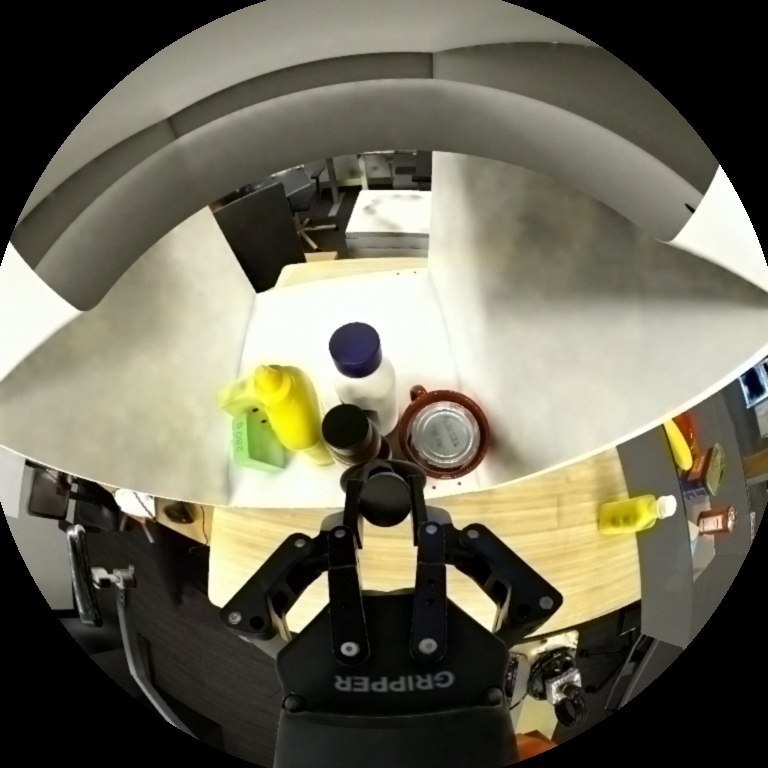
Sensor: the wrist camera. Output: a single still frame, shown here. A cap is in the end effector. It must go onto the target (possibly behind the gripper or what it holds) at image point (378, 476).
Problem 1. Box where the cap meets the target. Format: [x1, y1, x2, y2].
[320, 440, 440, 560]
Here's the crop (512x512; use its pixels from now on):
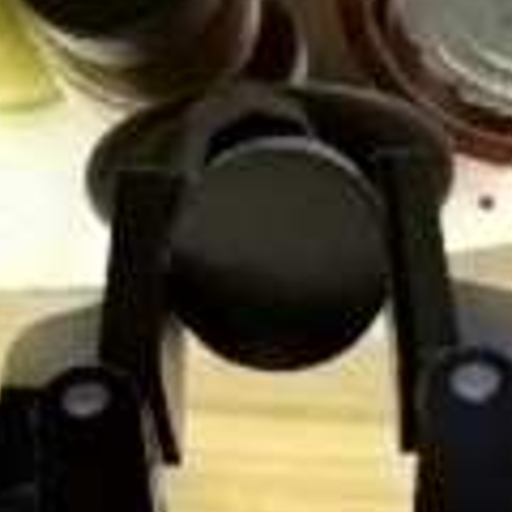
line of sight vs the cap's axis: 6.3°

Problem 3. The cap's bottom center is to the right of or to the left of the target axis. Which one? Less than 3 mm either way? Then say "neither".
right

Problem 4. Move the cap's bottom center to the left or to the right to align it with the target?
left
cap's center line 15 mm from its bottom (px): (279, 248)
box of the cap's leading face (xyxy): [179, 136, 381, 334]

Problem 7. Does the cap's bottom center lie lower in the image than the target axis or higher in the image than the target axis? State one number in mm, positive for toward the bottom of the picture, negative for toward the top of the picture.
13.2
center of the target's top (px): (251, 155)
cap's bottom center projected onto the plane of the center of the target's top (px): (283, 238)

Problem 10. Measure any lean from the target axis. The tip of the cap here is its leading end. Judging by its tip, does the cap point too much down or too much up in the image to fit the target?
up

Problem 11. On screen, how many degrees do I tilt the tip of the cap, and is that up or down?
9.4°, down

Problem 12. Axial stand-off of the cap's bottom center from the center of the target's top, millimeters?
Unclear when looking along the axis: roughly 0 to 15 mm. A look from the side would settle it.
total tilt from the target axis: 9.8°
